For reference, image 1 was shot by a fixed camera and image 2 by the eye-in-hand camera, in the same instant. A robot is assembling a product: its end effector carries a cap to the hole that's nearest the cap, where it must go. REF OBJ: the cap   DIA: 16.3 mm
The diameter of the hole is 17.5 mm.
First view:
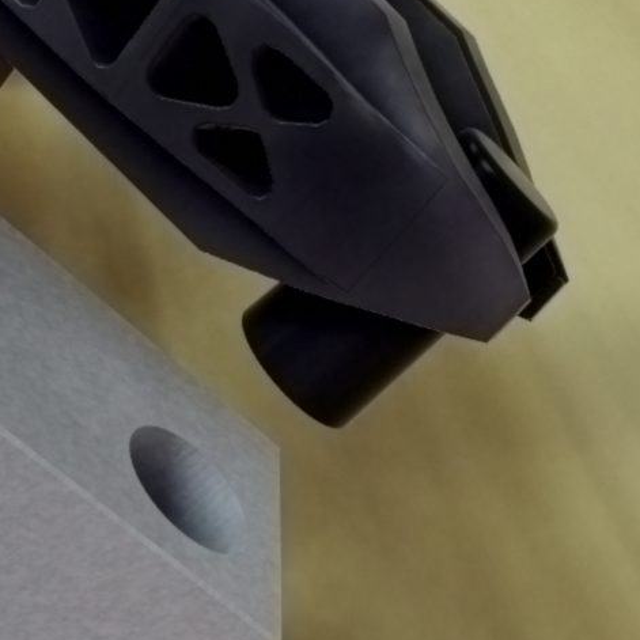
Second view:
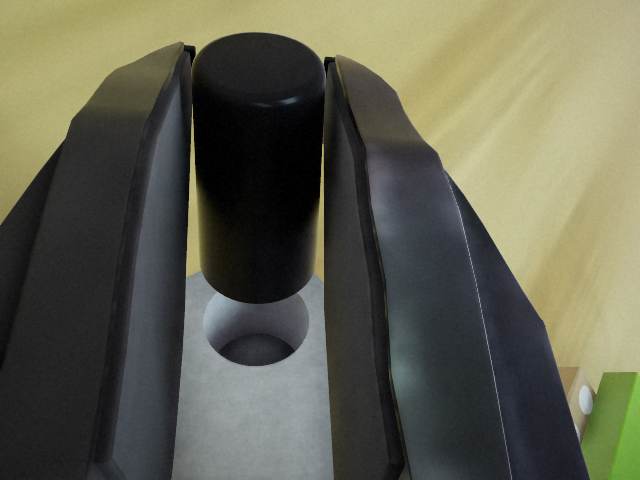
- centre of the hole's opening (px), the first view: (190, 488)
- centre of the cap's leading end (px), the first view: (295, 368)
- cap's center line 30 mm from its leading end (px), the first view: (512, 179)
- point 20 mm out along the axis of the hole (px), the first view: (318, 371)
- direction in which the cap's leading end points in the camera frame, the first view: [-0.71, 0.63, 0.30]
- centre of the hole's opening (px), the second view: (256, 319)
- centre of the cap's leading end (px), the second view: (258, 258)
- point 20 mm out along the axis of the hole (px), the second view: (256, 239)
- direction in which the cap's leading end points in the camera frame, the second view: [-0.08, 0.67, 0.73]
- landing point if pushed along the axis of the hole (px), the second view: (258, 328)
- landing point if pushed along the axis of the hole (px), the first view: (178, 475)

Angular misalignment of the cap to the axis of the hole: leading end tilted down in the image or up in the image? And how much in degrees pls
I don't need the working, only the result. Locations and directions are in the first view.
up, 1°

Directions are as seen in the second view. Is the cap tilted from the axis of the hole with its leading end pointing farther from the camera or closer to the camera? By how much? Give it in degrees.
closer, 1°
